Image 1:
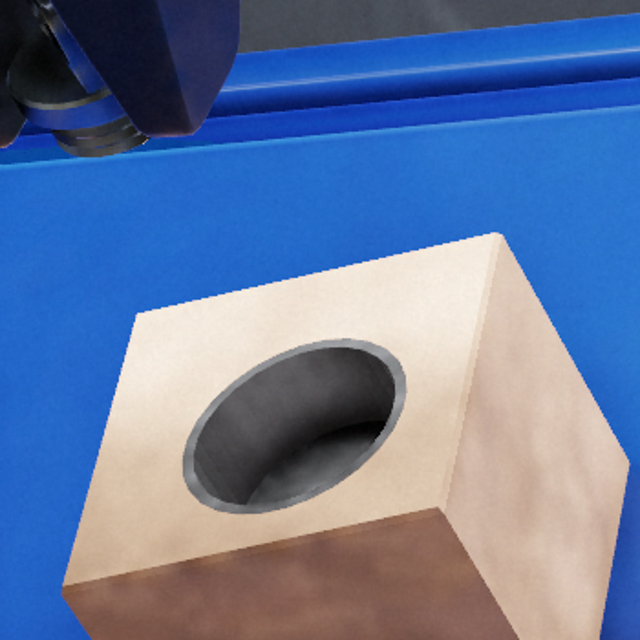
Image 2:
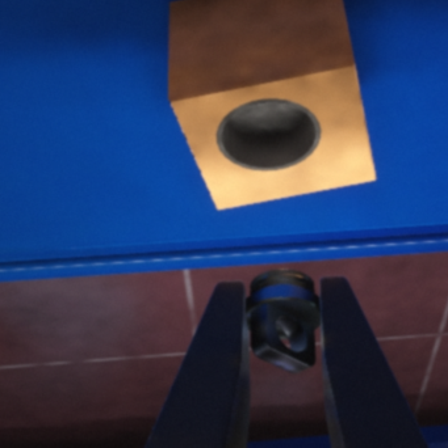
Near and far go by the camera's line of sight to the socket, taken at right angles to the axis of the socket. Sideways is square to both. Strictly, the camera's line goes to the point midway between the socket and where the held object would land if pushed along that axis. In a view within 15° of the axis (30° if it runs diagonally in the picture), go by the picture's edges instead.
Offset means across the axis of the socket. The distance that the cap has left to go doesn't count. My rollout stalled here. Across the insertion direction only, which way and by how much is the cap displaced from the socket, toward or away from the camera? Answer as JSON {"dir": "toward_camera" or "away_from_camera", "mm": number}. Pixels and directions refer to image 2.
{"dir": "away_from_camera", "mm": 1.9}
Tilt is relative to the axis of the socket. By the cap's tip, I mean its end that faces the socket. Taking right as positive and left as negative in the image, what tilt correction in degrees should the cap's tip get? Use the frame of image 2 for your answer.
-3.3°
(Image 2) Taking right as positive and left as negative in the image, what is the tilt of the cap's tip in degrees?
3.3°
